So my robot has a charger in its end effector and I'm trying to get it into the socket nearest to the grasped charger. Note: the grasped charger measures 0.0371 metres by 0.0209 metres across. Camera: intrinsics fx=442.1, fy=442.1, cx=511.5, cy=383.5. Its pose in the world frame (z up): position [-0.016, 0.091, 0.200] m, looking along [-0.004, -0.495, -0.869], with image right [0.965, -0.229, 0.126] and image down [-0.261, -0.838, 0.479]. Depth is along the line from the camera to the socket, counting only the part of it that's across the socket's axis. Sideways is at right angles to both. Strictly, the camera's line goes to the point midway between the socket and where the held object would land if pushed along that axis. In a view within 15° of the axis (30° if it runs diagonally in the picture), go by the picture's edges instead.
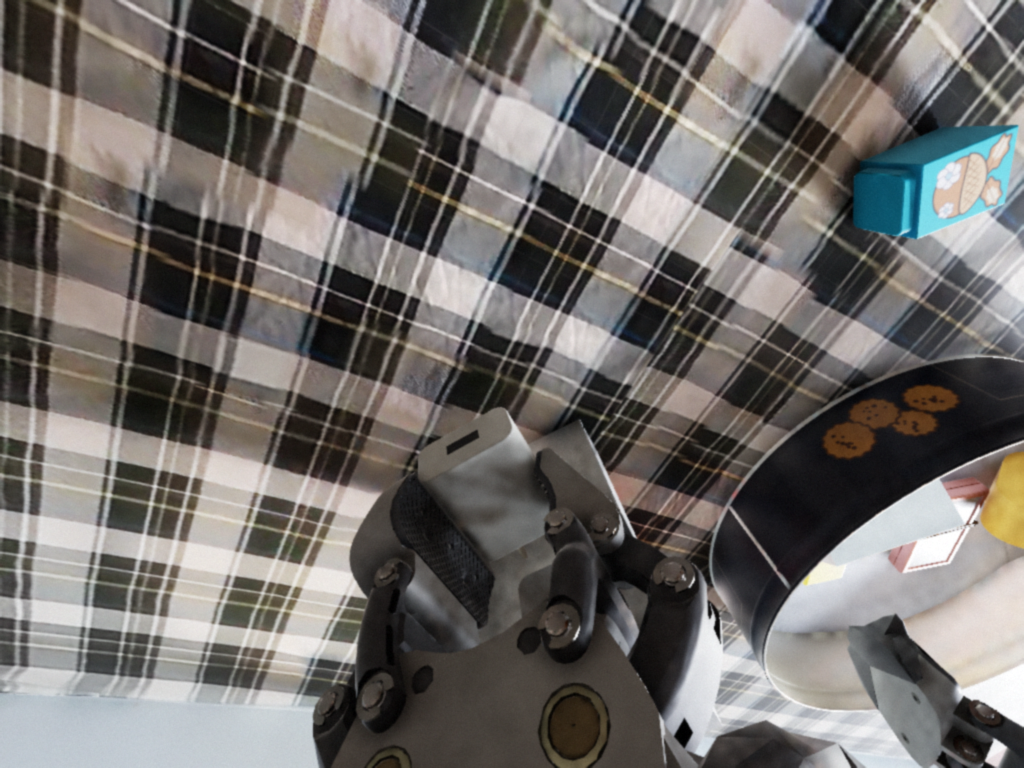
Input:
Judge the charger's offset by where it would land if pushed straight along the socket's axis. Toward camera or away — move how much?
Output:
19.8 mm toward the camera.

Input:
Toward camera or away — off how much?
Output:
19.8 mm away from the camera.

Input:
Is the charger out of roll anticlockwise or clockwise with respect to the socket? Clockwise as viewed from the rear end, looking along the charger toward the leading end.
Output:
Anticlockwise

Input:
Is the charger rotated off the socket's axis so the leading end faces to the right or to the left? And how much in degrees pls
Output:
Left, 1.0°

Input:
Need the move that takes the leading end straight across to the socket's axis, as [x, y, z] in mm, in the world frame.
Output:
[5.7, 1.5, 18.9]

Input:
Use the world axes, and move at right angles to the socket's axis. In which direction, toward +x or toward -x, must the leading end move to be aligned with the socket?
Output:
+x

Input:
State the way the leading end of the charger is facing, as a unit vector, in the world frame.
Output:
[0.23, -0.97, 0.01]

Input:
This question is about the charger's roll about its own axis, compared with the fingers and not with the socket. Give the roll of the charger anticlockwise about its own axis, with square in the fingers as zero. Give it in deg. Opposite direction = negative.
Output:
+7.0
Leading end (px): (538, 547)
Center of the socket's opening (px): (564, 585)
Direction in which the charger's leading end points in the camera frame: [0.45, 0.76, 0.47]
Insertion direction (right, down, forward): [0.46, 0.75, 0.48]
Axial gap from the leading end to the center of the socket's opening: 3.1 mm
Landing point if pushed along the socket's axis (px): (541, 551)
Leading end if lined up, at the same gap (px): (561, 581)
